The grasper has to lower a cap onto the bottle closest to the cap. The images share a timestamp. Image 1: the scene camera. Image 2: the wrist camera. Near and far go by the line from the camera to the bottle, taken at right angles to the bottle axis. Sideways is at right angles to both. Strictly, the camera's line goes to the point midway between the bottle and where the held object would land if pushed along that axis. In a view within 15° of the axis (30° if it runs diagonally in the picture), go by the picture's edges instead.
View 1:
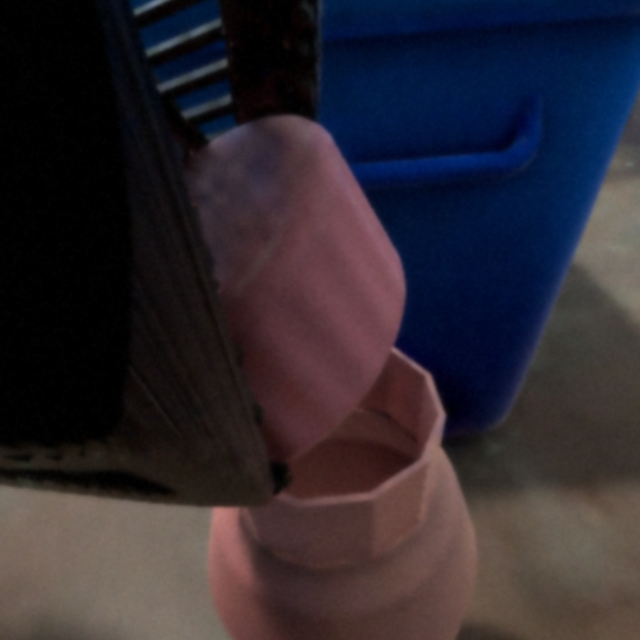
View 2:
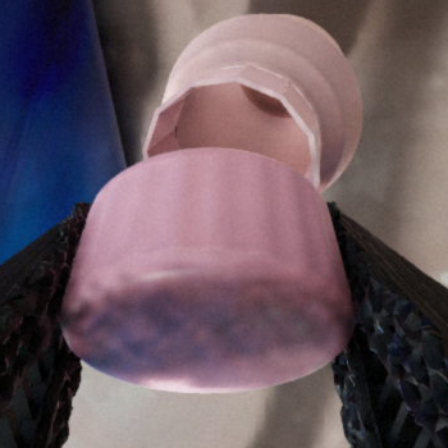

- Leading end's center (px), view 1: [274, 342]
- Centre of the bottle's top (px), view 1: [326, 404]
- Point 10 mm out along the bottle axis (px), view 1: [322, 368]
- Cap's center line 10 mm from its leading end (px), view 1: [238, 309]
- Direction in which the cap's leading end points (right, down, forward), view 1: [0.50, 0.48, 0.72]
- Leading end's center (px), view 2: [210, 224]
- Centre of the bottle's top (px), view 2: [226, 165]
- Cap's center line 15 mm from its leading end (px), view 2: [209, 288]
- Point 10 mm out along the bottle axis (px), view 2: [217, 180]
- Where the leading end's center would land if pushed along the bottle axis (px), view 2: [225, 195]
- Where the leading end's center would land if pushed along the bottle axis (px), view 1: [286, 402]
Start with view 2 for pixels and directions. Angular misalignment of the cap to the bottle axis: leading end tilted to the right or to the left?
Left
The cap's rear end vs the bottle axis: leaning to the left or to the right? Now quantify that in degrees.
24° right
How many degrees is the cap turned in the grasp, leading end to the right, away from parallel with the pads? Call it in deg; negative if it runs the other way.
0
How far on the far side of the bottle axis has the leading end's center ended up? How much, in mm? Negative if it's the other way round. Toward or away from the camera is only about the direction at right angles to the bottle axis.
7.7
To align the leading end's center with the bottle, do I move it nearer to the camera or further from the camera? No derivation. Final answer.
Nearer
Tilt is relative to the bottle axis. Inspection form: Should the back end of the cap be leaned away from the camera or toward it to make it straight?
The back end should be leaned 18° toward the camera.
